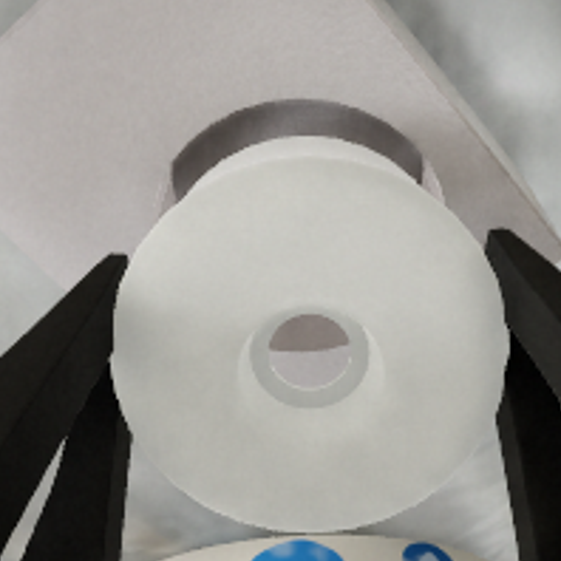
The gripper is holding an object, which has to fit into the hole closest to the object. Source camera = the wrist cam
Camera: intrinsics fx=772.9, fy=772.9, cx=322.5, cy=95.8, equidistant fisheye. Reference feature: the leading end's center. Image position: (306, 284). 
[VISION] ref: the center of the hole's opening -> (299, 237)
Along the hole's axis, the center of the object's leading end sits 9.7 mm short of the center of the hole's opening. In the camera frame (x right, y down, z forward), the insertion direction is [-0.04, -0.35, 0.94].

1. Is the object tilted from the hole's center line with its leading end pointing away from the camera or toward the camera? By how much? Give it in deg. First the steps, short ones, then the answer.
If it were straight, the object would be seen about 34° from end-on
It's seen about 15° from end-on
Its tail end leans 34 - 15 = 19° toward the camera, so its leading end points away from the camera
So: away, 19°

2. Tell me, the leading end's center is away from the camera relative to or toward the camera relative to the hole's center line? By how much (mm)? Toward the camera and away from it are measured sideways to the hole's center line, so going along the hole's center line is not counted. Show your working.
Leading end at (306, 284), hole at (299, 237)
Gap along the axis ≈ 9.7 mm
Pushed straight in, it lands at (305, 257)
Its miss has a component of 20.2 px away from the camera
Scale that way ≈ 4.2 px/mm
Offset = 20.2 / 4.2 = 4.8 mm
So: away, 4.8 mm

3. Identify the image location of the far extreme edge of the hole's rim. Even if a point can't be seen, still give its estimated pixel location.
(304, 352)

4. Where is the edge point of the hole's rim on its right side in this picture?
(446, 230)

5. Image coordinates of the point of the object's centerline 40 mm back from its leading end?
(310, 357)

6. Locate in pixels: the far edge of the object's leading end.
(312, 419)

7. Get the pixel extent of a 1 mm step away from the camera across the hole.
4.3

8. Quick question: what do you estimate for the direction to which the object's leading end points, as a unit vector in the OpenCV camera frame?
[-0.03, -0.02, 1.00]
